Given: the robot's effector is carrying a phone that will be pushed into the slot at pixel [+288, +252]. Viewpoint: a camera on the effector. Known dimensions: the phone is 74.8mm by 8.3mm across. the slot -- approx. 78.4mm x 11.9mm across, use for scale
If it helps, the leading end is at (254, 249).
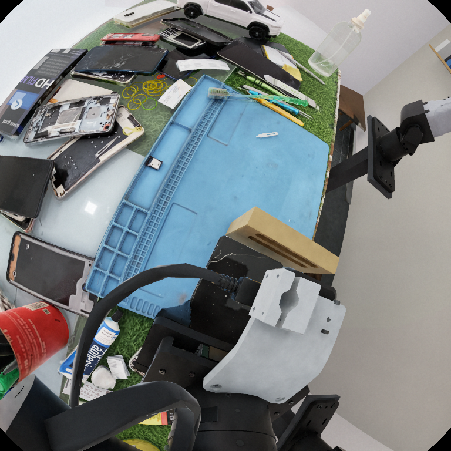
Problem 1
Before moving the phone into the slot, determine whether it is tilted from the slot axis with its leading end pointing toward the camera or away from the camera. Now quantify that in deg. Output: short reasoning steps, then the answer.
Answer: If it were straight, the phone would be seen about 78° from end-on
It's seen about 82° from end-on
Its tail end leans 82 - 78 = 4° away from the camera, so its leading end points toward the camera
Answer: toward, 4 degrees
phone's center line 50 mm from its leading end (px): (233, 294)
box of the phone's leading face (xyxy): [223, 234, 282, 263]
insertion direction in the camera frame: [0.43, -0.87, 0.26]
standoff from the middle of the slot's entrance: 10.1 mm
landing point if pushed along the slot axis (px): (258, 241)
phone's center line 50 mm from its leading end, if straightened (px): (233, 294)
